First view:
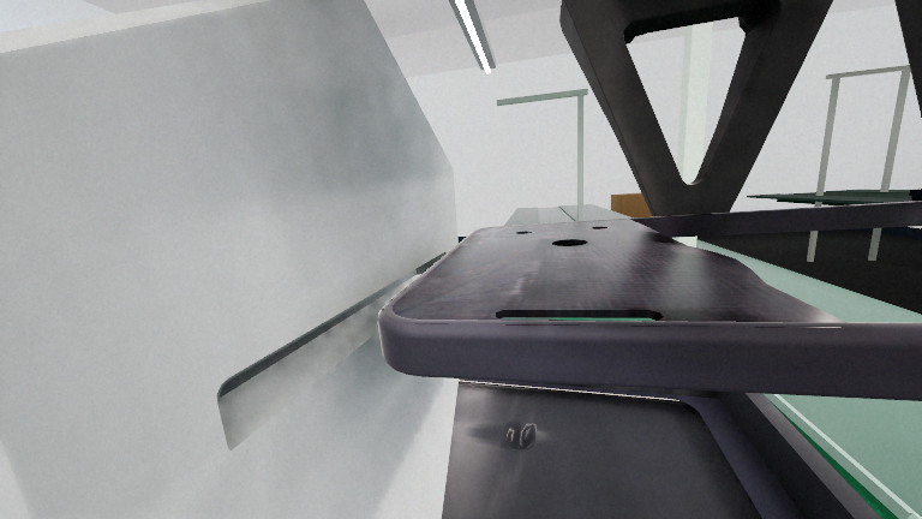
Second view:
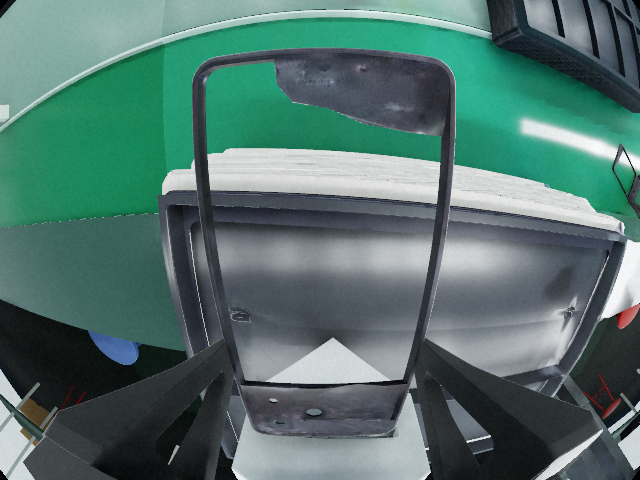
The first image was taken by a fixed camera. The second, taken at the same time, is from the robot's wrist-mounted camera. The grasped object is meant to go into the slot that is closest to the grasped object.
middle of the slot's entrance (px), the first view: (391, 302)
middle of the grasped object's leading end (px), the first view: (445, 265)
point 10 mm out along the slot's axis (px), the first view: (433, 303)
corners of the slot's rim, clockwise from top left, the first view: (213, 386), (446, 250), (448, 274), (229, 452)
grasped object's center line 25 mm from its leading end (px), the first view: (560, 261)
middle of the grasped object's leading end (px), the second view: (323, 433)
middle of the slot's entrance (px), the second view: (333, 433)
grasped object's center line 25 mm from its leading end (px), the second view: (324, 410)
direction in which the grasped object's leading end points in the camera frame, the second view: [0.01, 0.94, 0.35]
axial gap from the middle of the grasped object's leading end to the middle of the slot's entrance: 11.2 mm
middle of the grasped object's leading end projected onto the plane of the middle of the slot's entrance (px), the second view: (322, 442)
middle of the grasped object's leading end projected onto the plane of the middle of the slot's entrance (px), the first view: (400, 265)

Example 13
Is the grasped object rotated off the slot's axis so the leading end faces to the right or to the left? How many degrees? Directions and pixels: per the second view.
2.9 degrees right

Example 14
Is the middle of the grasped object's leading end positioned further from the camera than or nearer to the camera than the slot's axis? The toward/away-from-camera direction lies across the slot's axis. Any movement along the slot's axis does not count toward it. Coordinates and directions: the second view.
nearer

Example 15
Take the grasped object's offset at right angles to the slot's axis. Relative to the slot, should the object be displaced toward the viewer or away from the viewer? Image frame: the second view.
Away from the viewer

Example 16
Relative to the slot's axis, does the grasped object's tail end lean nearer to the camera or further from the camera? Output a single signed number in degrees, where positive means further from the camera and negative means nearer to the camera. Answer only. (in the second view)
-1.3

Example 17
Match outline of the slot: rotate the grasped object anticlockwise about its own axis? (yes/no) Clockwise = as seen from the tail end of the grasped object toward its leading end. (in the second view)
no

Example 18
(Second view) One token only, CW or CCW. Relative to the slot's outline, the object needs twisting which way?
CW
